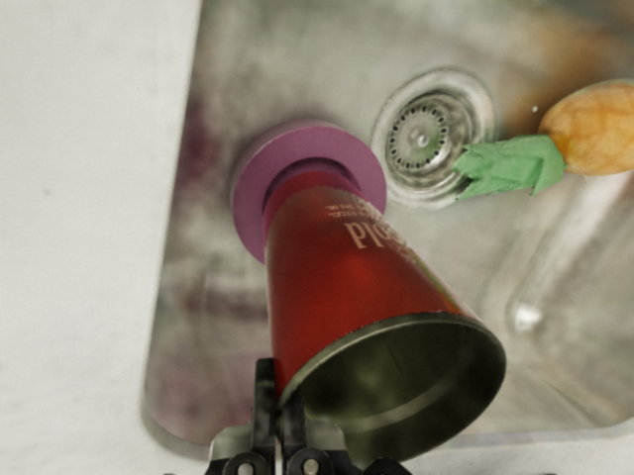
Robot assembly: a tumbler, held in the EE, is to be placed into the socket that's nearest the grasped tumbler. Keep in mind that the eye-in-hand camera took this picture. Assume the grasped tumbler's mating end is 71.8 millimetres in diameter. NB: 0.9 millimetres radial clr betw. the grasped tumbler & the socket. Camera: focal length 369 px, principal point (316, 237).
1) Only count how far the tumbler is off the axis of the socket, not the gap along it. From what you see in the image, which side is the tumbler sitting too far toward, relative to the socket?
The left
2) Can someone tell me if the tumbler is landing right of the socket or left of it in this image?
It's landing left of it.
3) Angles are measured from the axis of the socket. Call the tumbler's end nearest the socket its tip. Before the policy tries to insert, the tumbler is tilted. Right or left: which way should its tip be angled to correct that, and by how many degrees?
Left, 2.3 degrees
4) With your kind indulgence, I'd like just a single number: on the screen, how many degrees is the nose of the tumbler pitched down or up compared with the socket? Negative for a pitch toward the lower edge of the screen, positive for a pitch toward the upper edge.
+5.9°
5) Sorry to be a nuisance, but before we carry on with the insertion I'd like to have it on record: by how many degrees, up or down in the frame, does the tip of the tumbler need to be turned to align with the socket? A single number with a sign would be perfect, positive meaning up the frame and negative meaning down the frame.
-5.9°
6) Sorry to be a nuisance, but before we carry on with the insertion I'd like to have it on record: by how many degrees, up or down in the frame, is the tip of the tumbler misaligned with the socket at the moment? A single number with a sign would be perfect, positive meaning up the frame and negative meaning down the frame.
+5.9°
